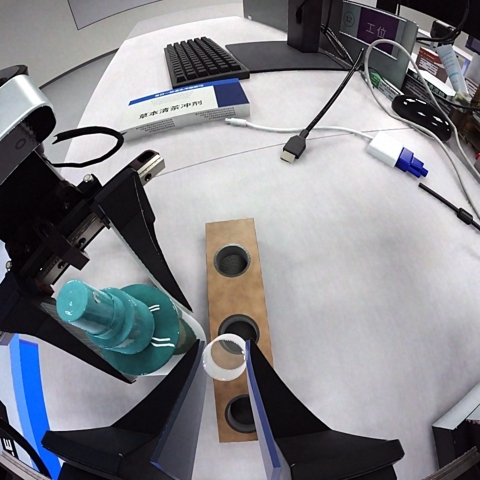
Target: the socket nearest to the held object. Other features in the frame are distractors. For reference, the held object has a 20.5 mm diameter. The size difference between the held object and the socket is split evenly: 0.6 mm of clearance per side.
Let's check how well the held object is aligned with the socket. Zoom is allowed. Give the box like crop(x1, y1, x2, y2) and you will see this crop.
crop(180, 310, 290, 420)
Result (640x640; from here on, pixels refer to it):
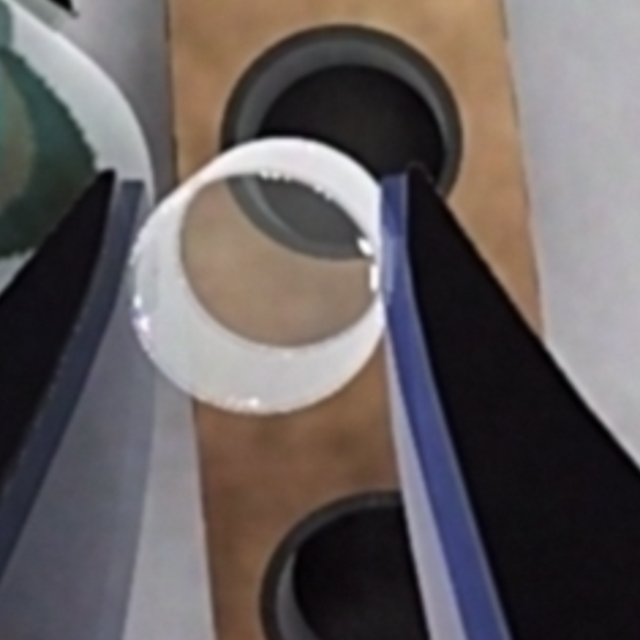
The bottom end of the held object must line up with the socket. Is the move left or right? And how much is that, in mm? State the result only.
Right, 4.1 mm
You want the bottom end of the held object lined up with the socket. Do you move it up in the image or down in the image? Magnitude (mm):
Up, 11.9 mm
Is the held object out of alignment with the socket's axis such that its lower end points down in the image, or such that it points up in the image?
Up
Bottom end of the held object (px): (284, 248)
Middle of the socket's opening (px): (340, 141)
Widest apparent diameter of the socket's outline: 211 px
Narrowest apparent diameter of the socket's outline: 203 px
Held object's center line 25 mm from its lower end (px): (256, 292)
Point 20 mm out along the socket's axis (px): (325, 115)
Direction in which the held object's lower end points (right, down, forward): [0.04, 0.33, 0.94]
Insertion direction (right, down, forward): [0.06, 0.49, 0.87]
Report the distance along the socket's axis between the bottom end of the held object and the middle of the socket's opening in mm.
Unclear when looking along the axis: probably 12 to 28 mm. A look from the side would settle it.
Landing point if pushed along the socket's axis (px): (300, 253)
